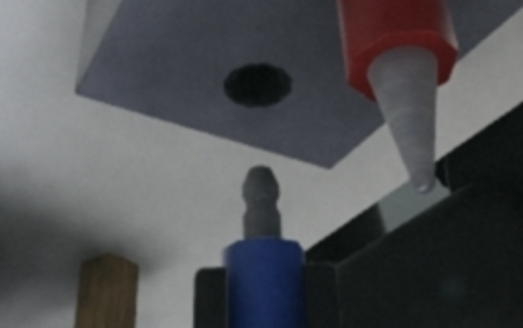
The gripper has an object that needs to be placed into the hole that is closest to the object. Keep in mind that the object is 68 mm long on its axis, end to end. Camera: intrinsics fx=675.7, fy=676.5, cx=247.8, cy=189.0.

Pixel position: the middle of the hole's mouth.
(257, 86)

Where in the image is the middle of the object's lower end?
(259, 169)

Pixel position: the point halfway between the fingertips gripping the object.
(264, 282)

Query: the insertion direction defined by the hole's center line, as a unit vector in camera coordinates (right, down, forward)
[-0.03, -0.86, 0.52]

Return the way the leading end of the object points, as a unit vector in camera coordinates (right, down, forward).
[-0.03, -0.92, 0.39]

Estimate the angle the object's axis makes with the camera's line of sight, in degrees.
66

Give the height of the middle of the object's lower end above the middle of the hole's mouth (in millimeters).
18

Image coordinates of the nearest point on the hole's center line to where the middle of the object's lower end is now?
(260, 154)

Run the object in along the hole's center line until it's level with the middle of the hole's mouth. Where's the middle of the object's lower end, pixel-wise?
(257, 103)

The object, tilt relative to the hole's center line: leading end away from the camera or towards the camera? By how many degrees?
8° towards

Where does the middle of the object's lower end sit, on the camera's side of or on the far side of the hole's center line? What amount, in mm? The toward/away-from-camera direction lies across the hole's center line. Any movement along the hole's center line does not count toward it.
6 mm to the far side
